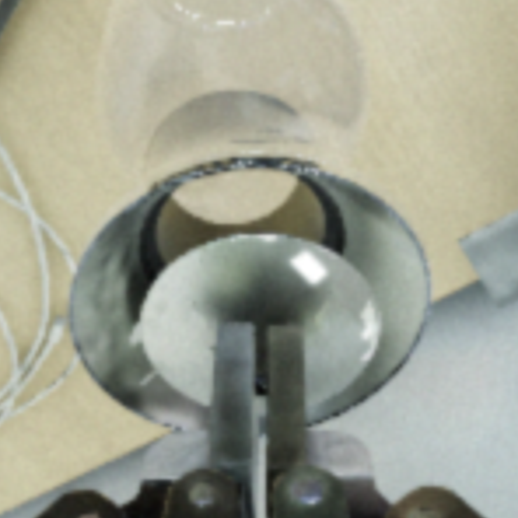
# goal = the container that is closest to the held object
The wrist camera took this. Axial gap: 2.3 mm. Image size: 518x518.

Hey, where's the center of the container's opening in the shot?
(253, 317)

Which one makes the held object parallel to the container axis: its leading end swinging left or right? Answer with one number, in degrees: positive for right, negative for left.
-4

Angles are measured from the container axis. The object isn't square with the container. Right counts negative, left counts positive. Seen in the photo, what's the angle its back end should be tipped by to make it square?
-4°

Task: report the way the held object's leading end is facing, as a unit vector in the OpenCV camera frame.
[0.01, -0.70, 0.72]

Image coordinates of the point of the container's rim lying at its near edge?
(236, 170)

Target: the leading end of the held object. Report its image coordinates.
(260, 310)

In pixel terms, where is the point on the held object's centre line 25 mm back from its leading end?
(261, 392)

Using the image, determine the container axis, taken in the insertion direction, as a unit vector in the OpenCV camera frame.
[-0.05, -0.71, 0.70]

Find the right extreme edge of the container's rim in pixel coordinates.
(427, 299)

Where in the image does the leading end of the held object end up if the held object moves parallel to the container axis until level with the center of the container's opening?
(259, 303)

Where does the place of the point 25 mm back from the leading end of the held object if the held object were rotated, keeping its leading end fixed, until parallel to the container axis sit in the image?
(269, 394)

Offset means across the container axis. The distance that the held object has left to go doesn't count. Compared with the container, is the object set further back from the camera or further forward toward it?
Further forward

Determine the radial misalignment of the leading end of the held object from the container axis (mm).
4.4 mm
